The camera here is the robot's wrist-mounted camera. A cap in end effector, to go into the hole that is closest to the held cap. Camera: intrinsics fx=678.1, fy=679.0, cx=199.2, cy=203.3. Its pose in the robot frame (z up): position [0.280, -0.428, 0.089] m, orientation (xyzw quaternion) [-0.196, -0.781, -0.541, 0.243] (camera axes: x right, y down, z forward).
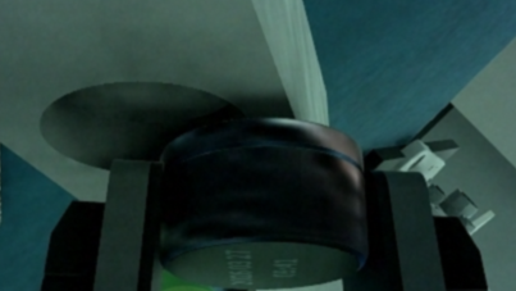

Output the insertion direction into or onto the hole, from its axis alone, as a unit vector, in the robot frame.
[-0.59, 0.00, -0.81]
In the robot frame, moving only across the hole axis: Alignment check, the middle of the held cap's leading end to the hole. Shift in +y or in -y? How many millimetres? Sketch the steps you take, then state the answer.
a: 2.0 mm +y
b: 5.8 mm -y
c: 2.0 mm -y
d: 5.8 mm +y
Move right ≈ -16.2 mm, along [-0.81, 0.04, 0.59]
Move away from the camera ≈ -1.4 mm, along [0.03, 1.00, -0.02]
y: -16.2 × 0.04 + -1.4 × 1.0 = -2.0 mm
=> c
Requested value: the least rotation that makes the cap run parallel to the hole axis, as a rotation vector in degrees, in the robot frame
[0, -1, 0]
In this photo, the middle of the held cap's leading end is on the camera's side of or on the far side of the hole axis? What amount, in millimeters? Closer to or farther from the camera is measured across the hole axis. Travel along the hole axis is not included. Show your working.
Leading end at (259, 162), hole at (146, 134)
Gap along the axis ≈ 3.8 mm
Pushed straight in, it lands at (259, 138)
Its miss has a component of 4.3 px away from the camera
Scale that way ≈ 3.0 px/mm
Offset = 4.3 / 3.0 = 1.4 mm
=> 1.4 mm to the far side
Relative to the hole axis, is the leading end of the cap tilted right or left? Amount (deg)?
1 deg right
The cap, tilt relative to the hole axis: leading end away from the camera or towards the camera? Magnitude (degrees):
0 deg
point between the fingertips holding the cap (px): (260, 239)
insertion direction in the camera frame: [0.00, -0.94, 0.34]
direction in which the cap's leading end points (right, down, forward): [0.01, -0.94, 0.34]
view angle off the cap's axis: 67 deg
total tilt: 1 deg
